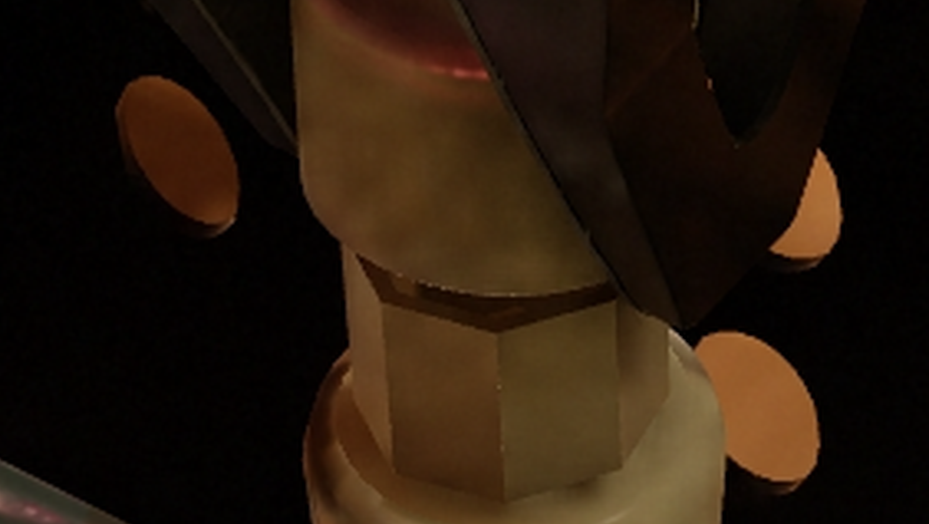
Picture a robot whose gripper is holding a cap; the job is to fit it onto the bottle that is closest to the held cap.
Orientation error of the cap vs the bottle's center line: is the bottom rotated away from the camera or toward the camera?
toward
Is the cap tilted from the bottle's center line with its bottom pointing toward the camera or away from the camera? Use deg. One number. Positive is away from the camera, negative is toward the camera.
-3
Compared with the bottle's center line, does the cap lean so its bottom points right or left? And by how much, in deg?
2 degrees left
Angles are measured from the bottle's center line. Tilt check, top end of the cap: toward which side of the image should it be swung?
Left
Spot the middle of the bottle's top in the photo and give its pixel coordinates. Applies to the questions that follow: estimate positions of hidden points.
(502, 224)
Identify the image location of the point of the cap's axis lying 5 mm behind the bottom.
(502, 127)
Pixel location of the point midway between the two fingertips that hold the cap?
(532, 181)
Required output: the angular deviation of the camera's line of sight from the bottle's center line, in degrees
49
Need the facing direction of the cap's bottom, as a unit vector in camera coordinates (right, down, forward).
[0.02, 0.78, 0.62]
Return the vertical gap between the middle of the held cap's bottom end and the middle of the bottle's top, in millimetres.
3.8
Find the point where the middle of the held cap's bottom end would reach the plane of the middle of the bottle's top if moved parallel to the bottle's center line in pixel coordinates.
(505, 226)
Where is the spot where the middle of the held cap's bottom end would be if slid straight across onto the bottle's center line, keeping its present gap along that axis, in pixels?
(500, 183)
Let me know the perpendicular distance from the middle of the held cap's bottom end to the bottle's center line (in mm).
0.3
